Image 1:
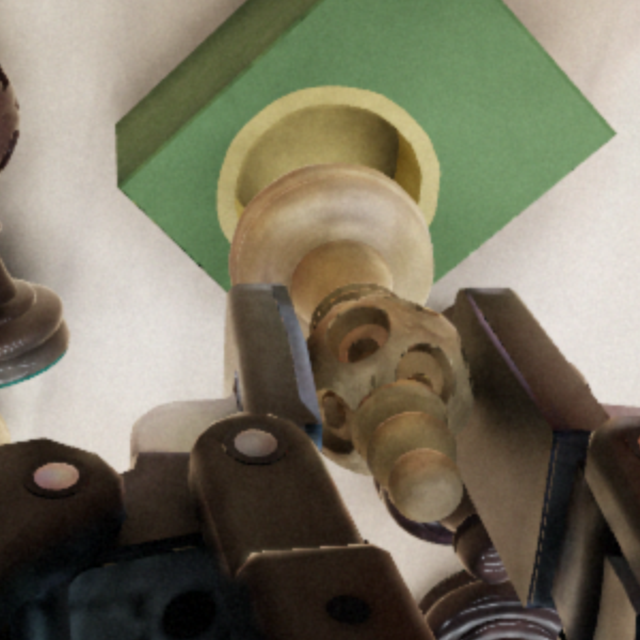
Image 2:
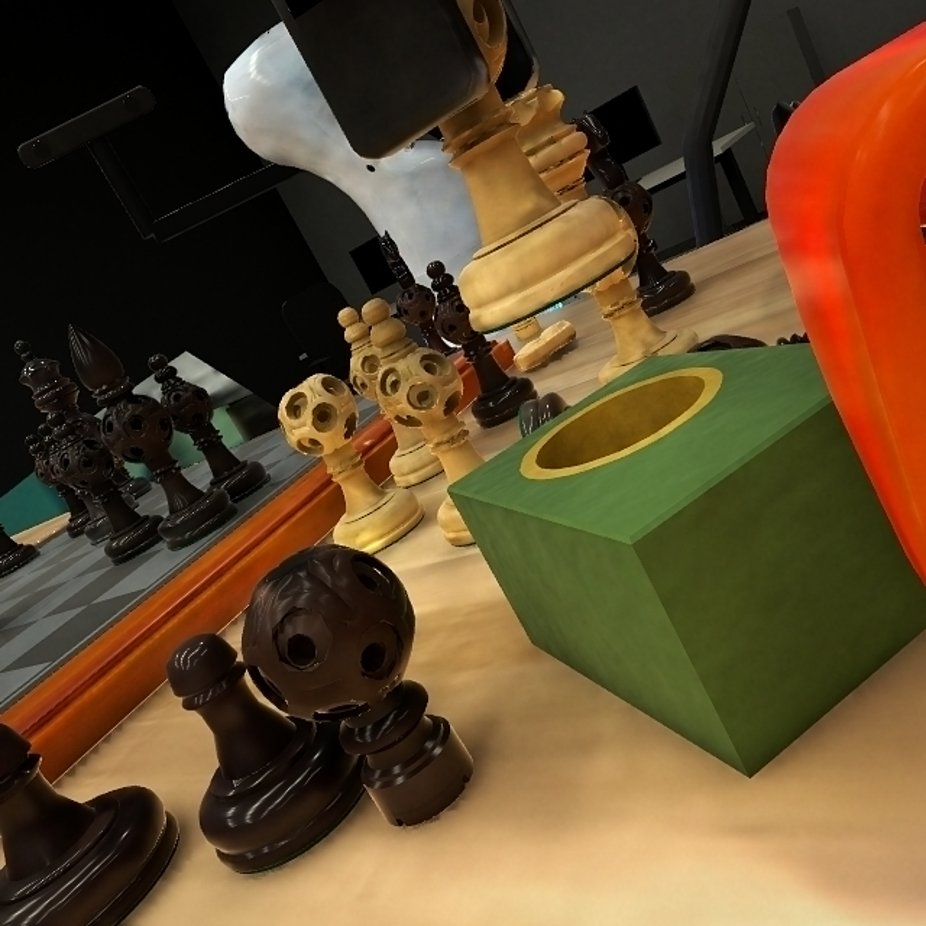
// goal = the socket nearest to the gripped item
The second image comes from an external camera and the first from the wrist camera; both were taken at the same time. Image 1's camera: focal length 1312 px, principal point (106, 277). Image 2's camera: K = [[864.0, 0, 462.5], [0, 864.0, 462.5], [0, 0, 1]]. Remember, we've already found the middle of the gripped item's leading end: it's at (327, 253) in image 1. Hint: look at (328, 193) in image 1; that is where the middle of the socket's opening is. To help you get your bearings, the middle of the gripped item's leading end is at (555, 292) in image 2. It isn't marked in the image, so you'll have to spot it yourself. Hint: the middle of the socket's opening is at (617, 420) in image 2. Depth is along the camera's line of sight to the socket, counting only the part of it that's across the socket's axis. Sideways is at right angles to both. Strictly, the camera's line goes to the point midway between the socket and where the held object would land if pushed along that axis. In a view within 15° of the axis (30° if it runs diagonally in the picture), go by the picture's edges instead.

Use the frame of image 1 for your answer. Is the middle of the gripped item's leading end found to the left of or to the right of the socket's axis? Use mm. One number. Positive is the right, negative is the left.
-3.8
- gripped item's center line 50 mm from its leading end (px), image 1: (396, 425)
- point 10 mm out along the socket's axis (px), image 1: (338, 214)
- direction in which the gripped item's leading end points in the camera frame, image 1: [0.00, -0.40, 0.91]
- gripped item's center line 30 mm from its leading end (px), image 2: (469, 119)
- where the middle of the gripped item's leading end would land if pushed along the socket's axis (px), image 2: (615, 415)
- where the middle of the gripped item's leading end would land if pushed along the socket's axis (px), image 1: (305, 199)
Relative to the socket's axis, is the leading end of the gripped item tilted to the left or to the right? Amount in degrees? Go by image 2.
0°
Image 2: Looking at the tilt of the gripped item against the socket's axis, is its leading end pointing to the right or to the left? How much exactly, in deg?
0°
